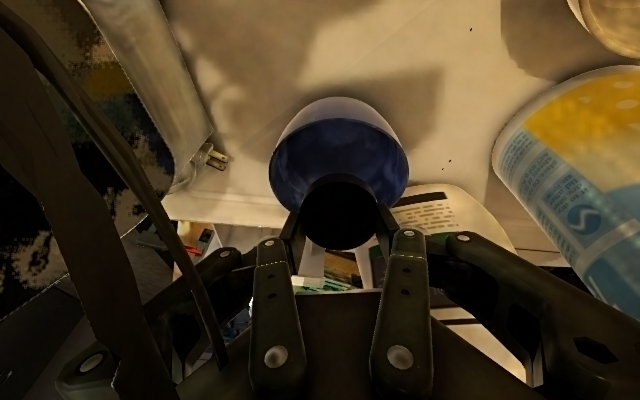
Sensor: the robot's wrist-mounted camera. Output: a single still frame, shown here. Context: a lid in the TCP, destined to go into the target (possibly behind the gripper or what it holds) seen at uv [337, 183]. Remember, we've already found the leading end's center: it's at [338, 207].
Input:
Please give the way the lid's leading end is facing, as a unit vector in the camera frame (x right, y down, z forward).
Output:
[0.07, -0.45, 0.89]

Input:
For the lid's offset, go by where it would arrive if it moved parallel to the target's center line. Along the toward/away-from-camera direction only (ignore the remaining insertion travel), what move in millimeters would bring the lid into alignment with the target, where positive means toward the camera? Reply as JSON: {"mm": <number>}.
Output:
{"mm": -5.5}

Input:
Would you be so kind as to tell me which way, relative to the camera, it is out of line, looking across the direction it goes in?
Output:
Toward the camera

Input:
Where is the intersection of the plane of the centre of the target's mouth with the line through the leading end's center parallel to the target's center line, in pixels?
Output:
[338, 178]

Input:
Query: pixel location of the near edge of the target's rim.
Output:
[336, 120]

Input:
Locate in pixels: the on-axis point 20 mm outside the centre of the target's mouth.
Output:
[337, 202]

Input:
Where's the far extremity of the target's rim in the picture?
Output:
[337, 225]

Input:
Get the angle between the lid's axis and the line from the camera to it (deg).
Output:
29°

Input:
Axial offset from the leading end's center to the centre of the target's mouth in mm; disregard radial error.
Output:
30.0 mm

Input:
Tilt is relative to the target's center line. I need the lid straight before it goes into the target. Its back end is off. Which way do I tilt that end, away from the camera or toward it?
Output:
Away from the camera.
